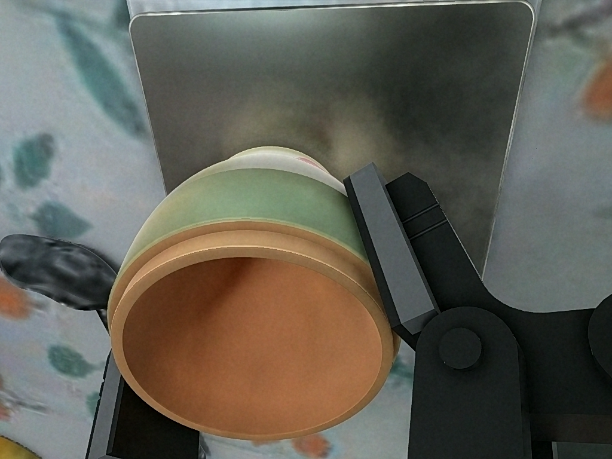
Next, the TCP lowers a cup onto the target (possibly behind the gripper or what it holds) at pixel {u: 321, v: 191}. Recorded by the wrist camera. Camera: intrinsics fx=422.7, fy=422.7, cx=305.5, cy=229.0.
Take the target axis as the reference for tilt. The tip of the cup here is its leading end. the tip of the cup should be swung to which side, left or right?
right

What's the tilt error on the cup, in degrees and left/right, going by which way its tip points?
9° left

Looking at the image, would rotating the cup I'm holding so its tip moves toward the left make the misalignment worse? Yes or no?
Yes

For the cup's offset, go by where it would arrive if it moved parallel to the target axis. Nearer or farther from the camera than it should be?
farther

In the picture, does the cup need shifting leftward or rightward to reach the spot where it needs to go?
It needs shifting rightward.
